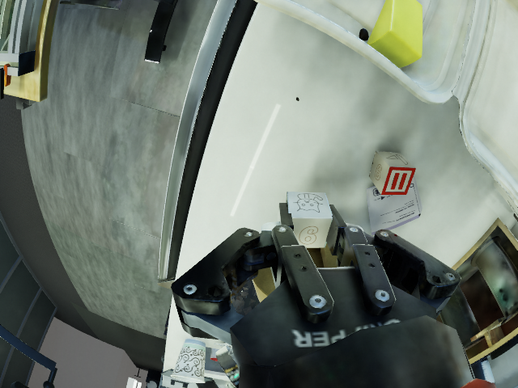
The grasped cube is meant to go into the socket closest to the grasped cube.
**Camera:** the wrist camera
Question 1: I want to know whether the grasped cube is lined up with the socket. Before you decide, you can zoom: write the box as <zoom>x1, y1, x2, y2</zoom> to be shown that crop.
<zoom>230, 180, 340, 290</zoom>
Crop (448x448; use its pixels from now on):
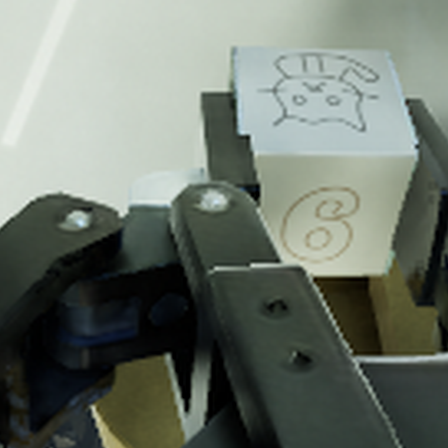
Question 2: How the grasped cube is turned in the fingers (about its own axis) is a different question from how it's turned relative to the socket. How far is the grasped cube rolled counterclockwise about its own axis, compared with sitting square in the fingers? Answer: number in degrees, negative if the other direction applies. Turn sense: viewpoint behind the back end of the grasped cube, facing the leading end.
-1
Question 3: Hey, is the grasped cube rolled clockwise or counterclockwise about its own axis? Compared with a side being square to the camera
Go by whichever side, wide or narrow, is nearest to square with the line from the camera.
counterclockwise
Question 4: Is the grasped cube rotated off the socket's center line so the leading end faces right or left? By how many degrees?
left, 8°
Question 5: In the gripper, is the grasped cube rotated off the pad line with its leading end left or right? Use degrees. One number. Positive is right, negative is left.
+1
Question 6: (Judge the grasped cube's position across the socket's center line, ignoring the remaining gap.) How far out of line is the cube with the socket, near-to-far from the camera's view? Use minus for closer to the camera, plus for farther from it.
+2.5 mm
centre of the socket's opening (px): (307, 305)
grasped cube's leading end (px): (300, 218)
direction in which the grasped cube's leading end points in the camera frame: [0.00, 0.82, 0.58]
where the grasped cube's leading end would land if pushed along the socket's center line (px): (301, 296)
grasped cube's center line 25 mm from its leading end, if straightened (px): (297, 118)
